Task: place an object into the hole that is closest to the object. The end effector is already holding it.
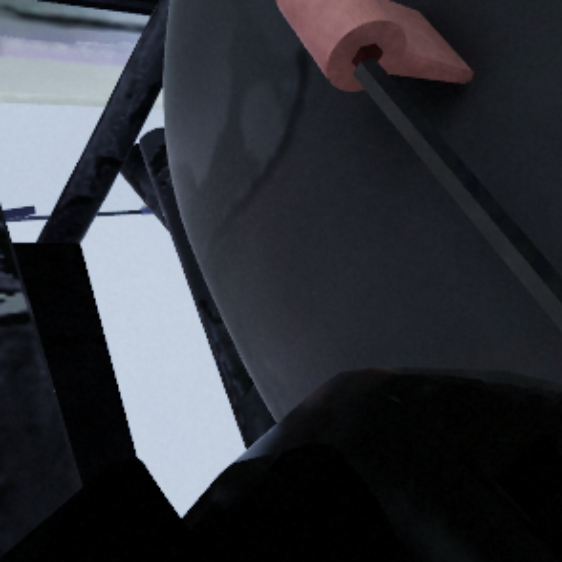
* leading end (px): (366, 69)
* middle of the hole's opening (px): (367, 57)
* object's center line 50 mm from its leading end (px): (540, 280)
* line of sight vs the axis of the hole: 48.8°
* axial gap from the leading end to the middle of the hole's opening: 0.42 cm
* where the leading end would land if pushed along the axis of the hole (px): (355, 55)
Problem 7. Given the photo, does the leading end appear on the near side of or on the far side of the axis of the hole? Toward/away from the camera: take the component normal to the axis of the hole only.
near side
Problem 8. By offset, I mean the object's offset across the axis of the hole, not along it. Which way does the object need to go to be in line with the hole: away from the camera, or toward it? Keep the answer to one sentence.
It needs to go away from the camera.
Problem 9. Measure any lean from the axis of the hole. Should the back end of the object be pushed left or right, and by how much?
Left, 2.3°
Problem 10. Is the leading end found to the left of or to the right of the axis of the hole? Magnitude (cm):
left, 0.16 cm
